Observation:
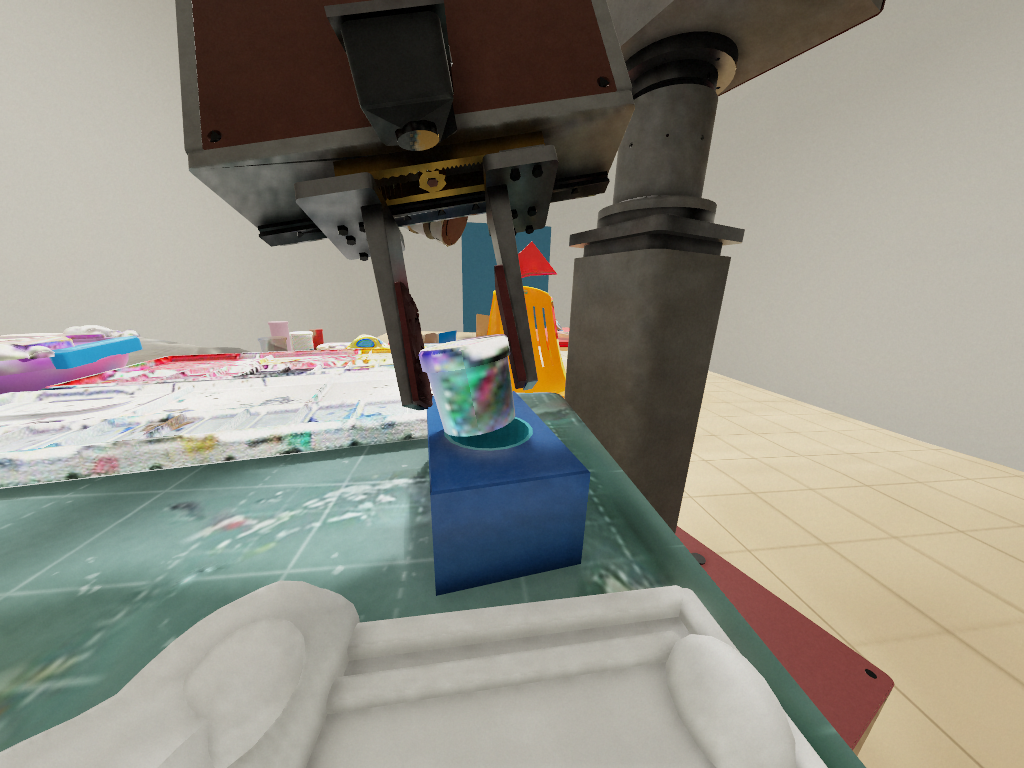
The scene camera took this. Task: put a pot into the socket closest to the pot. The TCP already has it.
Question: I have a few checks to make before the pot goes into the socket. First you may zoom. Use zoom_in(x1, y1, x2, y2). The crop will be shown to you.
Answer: zoom_in(370, 290, 560, 480)
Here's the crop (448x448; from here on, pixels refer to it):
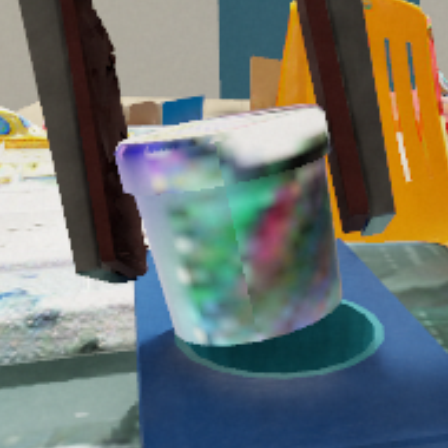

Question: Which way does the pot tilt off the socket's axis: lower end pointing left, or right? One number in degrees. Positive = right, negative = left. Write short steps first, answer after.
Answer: Lower end at [259, 308]
30 mm back along its center line: [221, 129]
If it were straight, that would be at [258, 127]
The difference has a component of 37.6 px left
At about 6.52 px/mm, that's 37.6 / 6.52 = 5.8 mm
Its back end leans asin(5.8 / 30) = 11° that way, so its lower end points right
=> 11

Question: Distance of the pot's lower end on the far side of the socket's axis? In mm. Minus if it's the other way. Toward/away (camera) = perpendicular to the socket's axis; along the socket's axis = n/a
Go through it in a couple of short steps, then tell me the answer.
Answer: Lower end at [259, 308], socket at [280, 328]
Gap along the axis ≈ 3.8 mm
Pushed straight in, it lands at [259, 329]
Its miss has a component of 1.1 px closer to the camera
Scale that way ≈ 2.5 px/mm
Offset = 1.1 / 2.5 = 0.4 mm
=> -0.4

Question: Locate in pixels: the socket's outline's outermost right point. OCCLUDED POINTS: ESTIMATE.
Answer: [374, 327]

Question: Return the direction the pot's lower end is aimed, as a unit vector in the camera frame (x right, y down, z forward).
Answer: [0.17, 0.96, 0.24]
